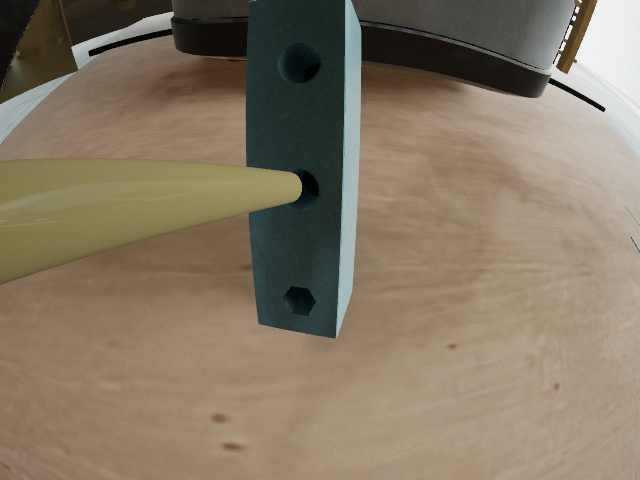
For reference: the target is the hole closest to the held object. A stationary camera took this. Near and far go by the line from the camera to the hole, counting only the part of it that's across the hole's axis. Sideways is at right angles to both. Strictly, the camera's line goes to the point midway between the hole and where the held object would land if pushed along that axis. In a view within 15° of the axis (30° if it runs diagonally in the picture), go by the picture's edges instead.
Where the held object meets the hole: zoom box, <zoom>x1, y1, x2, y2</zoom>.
<zoom>170, 40, 370, 240</zoom>
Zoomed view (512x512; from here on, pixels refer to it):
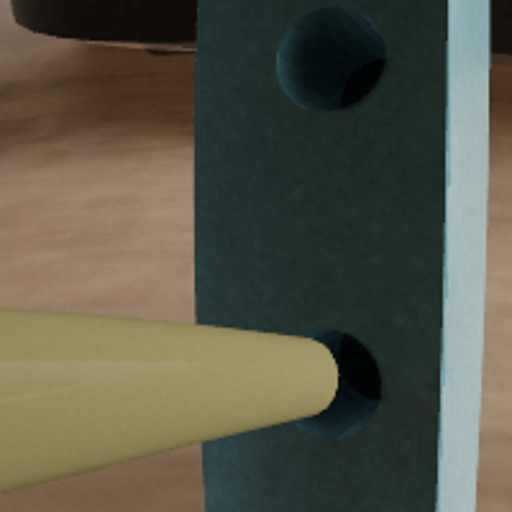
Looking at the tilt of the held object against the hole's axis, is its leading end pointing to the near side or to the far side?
near side
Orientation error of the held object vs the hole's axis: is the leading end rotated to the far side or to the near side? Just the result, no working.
near side
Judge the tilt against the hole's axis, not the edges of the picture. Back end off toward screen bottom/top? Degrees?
Toward screen top, 11.4°
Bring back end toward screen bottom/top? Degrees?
Toward screen bottom, 11.4°
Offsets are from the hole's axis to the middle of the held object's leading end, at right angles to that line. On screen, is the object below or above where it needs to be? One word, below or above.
above
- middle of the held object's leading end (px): (303, 377)
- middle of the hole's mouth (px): (327, 384)
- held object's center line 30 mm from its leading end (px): (93, 391)
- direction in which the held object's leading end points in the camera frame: [0.43, -0.18, 0.88]
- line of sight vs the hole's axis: 21.3°
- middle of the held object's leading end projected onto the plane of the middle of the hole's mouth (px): (322, 369)
